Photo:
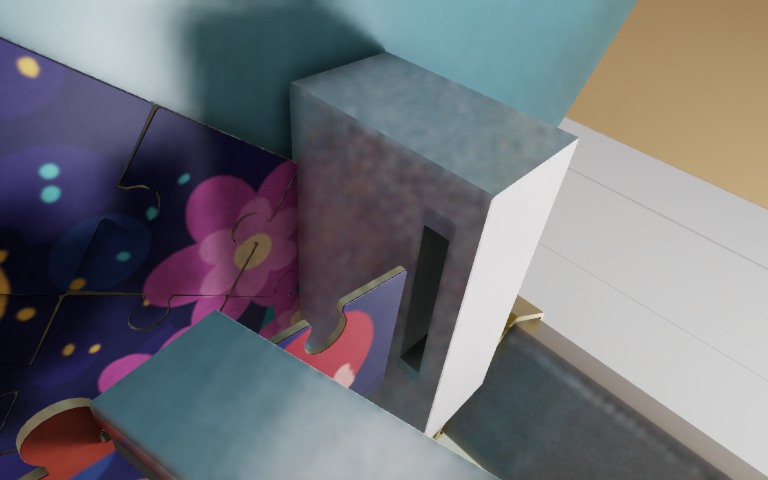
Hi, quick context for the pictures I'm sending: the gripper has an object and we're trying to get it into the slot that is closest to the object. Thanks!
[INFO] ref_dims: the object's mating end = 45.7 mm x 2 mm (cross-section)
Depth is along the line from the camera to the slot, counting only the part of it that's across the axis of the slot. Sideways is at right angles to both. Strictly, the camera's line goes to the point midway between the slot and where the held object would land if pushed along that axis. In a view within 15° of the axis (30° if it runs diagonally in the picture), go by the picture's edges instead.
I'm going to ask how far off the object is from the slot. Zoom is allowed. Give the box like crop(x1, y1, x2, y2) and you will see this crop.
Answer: crop(250, 160, 540, 450)
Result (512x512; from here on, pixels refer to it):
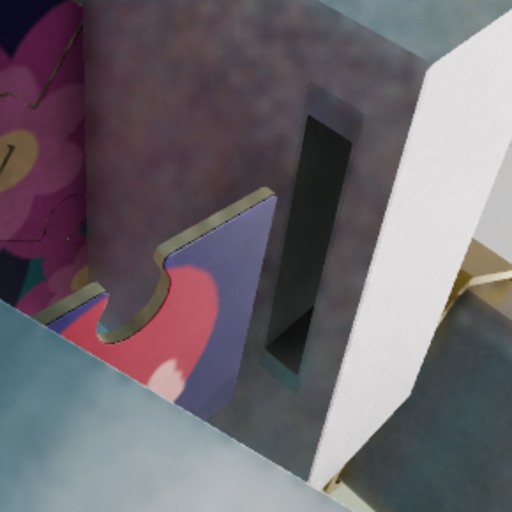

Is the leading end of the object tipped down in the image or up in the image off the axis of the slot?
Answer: Down

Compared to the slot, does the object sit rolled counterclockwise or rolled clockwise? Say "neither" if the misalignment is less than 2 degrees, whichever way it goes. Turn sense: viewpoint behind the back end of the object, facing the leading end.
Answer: neither

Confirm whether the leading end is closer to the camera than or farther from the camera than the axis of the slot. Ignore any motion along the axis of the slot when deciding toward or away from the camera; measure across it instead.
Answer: Farther
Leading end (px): (248, 304)
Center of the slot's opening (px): (302, 261)
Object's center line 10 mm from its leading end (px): (194, 339)
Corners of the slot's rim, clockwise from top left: (307, 113), (352, 142), (297, 376), (264, 348)
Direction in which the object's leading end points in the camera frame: [0.73, -0.37, 0.58]
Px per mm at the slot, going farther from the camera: 3.9
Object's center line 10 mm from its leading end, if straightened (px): (197, 345)
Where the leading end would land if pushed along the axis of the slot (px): (291, 269)
